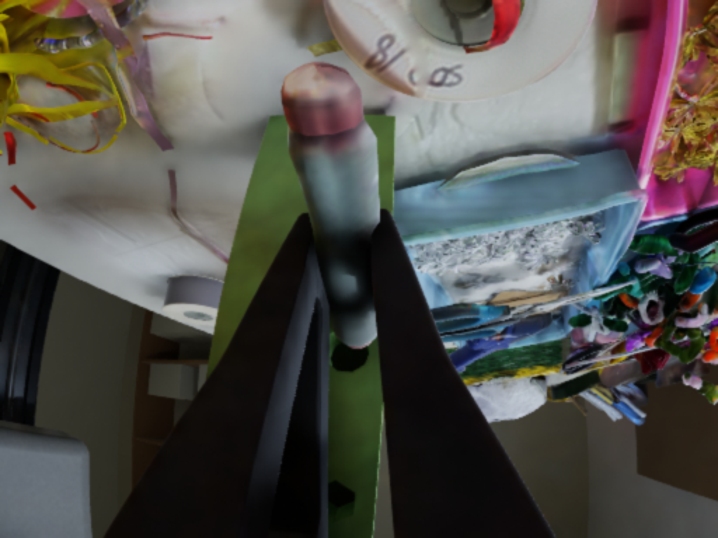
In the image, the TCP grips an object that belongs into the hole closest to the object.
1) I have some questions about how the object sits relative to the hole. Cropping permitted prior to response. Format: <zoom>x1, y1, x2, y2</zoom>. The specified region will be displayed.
<zoom>230, 210, 450, 430</zoom>
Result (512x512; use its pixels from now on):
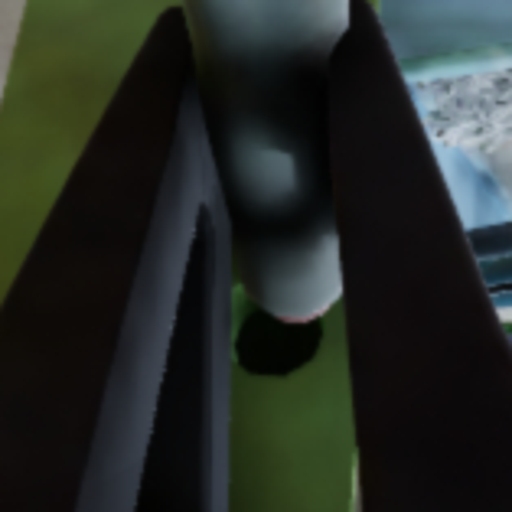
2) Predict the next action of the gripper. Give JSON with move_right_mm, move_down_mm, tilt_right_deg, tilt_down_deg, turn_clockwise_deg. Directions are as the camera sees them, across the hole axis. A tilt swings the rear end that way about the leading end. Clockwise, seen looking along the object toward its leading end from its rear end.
{"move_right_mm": -3.2, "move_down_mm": 2.6, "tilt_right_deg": 2, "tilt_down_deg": 14, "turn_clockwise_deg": 0}
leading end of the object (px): (299, 299)
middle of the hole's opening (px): (271, 323)
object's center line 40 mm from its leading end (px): (263, 66)
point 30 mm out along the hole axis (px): (246, 255)
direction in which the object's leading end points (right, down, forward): [0.07, 0.61, 0.79]
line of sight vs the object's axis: 26°
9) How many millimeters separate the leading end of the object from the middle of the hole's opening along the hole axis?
Unclear when looking along the axis: about 0 to 6 mm. A side view would settle it.
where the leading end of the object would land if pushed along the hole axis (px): (299, 301)
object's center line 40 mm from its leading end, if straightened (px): (277, 177)
